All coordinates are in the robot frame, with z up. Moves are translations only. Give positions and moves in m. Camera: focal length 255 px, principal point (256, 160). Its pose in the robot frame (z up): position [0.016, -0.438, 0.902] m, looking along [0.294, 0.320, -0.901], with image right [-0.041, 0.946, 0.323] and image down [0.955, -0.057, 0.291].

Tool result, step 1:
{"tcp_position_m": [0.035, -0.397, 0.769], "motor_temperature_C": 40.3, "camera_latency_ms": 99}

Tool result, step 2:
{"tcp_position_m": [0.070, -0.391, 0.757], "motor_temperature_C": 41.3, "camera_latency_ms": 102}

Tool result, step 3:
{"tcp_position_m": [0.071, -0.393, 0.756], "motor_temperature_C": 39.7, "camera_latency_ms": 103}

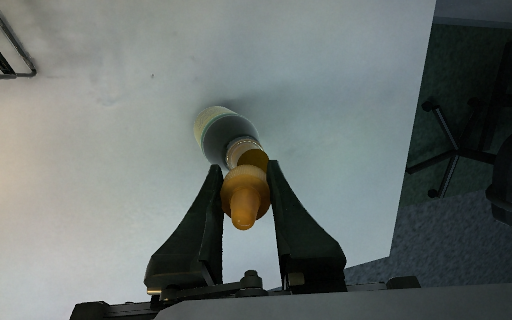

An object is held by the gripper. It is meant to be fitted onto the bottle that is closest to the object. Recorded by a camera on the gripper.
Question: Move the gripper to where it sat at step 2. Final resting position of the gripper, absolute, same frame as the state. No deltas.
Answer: [0.070, -0.391, 0.757]
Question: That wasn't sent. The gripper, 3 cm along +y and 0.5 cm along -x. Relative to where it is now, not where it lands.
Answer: [-0.005, 0.030, 0.000]
